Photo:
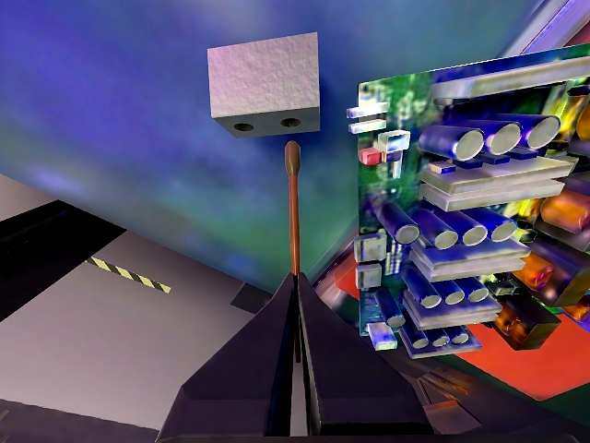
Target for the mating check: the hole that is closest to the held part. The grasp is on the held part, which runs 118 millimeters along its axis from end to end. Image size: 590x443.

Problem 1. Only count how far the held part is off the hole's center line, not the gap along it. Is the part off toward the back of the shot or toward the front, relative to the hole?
Toward the front

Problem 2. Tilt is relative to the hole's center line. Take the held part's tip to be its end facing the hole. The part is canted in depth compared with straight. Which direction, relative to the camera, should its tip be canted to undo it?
Toward the camera

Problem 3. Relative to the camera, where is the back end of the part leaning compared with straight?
Toward the camera

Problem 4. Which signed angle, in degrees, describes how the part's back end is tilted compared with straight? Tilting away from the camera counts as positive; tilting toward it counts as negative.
-10°
